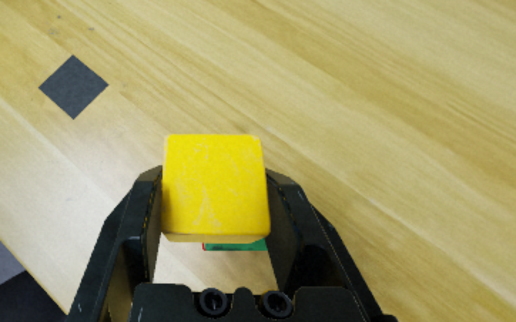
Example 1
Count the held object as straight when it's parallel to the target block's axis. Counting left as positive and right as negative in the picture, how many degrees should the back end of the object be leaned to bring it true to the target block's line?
1.8°
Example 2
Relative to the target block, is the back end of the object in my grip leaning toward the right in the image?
Yes
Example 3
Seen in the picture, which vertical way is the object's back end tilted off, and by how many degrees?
Up, 7.5°
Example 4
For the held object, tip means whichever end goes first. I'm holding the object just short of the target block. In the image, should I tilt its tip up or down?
Up
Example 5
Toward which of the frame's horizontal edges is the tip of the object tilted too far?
Toward the bottom edge
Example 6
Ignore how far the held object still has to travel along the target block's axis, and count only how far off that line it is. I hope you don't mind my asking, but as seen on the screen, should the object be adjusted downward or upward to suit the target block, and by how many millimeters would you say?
Downward, 4.9 mm
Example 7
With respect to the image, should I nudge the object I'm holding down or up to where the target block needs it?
down
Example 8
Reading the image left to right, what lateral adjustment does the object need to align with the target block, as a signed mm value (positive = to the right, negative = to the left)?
+18.2 mm
